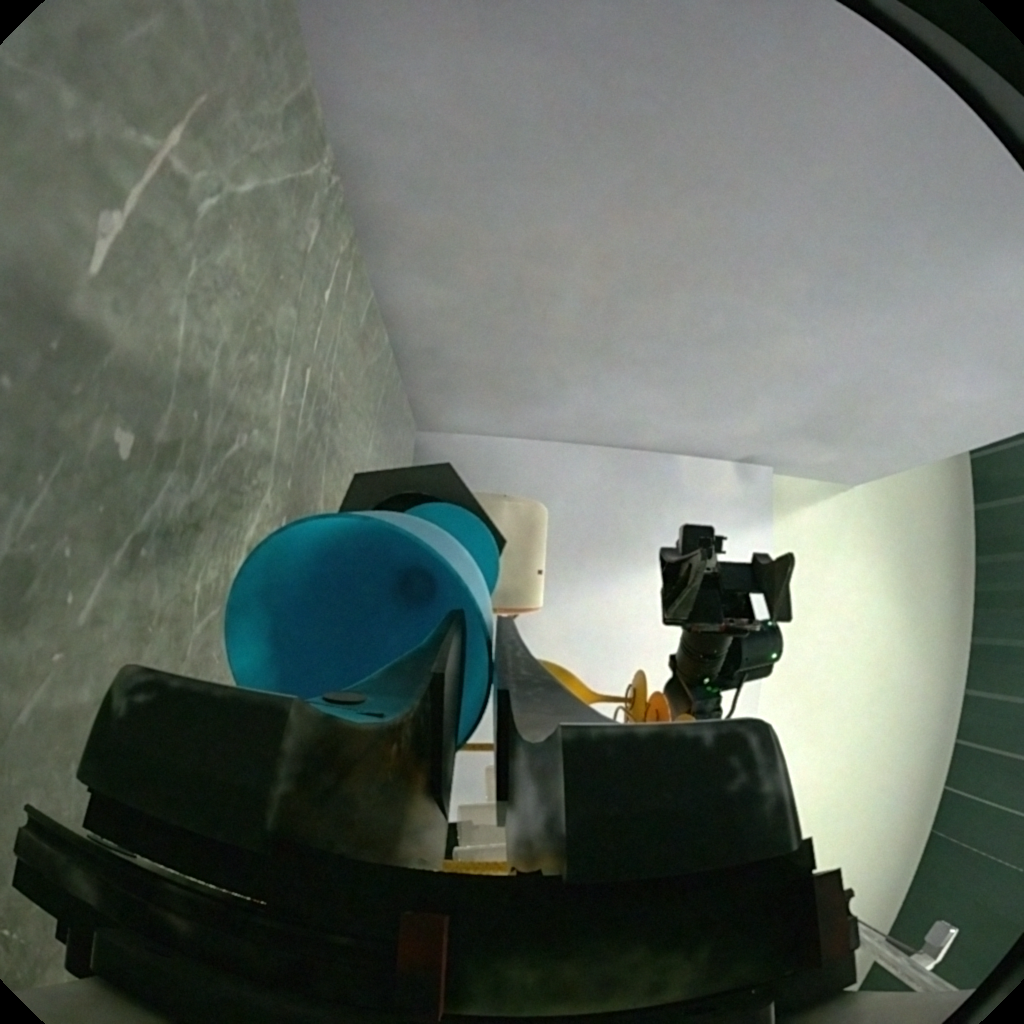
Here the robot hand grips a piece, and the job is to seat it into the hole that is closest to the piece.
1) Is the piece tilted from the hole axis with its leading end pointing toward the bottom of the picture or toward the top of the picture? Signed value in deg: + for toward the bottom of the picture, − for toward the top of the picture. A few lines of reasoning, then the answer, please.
Leading end at (438, 564)
50 mm back along its center line: (422, 580)
If it were straight, that would be at (430, 571)
The difference has a component of 9.4 px toward the bottom of the picture
At about 1.95 px/mm, that's 9.4 / 1.95 = 4.8 mm
Its tail end leans asin(4.8 / 50) = 6° that way, so its leading end points toward the top of the picture
=> -6

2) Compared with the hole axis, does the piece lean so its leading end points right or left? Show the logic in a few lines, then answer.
Leading end at (438, 564)
50 mm back along its center line: (422, 580)
If it were straight, that would be at (430, 571)
The difference has a component of 8.1 px left
At about 1.94 px/mm, that's 8.1 / 1.94 = 4.2 mm
Its tail end leans asin(4.2 / 50) = 5° that way, so its leading end points right
=> Right

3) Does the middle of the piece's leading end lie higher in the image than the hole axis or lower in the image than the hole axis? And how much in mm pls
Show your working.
Leading end at (438, 564), hole at (409, 551)
Gap along the axis ≈ 11.3 mm
Pushed straight in, it lands at (439, 563)
Its miss has a component of 11.4 px toward the bottom of the picture
Scale that way ≈ 1.56 px/mm
Offset = 11.4 / 1.56 = 7.3 mm
=> Lower, 7.3 mm
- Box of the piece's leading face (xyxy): [378, 502, 499, 623]
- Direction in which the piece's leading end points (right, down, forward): [0.01, -0.06, 1.00]
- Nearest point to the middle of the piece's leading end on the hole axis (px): (407, 552)
